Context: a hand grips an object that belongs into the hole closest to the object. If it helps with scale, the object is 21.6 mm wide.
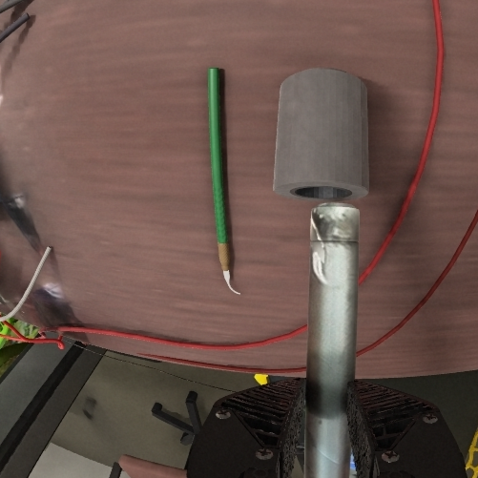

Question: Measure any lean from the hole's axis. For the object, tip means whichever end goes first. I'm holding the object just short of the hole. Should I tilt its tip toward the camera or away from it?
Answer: Away from the camera.

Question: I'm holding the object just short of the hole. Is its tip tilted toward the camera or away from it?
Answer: Toward the camera.

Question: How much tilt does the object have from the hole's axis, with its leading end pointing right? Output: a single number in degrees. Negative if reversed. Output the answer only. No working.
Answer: 0

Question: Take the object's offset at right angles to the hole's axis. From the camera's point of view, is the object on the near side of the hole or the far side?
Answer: The far side.

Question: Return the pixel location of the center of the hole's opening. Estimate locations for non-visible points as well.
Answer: [320, 192]

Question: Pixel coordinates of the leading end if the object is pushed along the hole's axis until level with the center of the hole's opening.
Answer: [335, 196]

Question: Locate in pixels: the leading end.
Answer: [335, 205]

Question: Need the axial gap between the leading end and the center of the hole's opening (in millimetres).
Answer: 4.2

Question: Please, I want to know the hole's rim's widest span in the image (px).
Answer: 52

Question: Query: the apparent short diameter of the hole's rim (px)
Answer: 11
